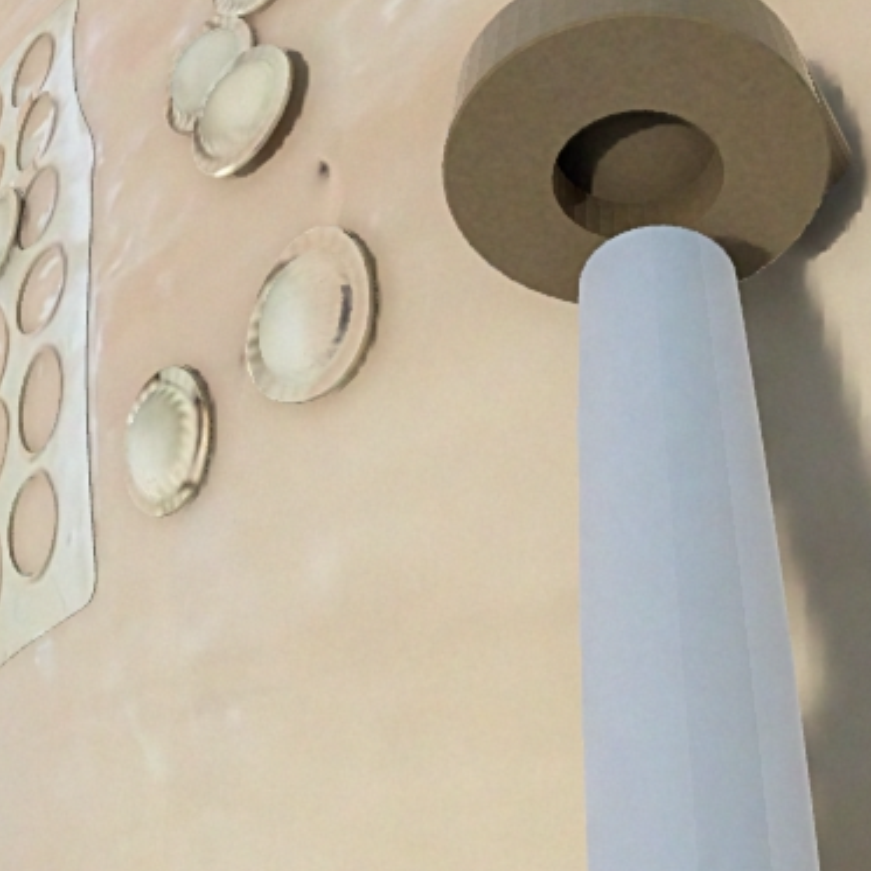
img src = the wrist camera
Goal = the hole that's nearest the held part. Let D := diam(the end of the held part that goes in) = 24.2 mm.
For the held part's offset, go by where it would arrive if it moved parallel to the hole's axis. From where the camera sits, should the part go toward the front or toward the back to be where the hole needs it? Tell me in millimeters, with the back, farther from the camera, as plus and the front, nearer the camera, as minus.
-4.2 mm
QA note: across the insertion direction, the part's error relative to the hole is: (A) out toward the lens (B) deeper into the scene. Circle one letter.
B
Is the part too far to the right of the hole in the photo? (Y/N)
Y
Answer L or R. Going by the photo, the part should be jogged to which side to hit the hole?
L
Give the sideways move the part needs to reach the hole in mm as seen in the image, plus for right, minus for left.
-1.5 mm
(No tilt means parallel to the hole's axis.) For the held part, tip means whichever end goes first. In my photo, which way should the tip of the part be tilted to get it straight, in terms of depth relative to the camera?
Toward the camera
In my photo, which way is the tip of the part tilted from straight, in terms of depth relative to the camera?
Away from the camera
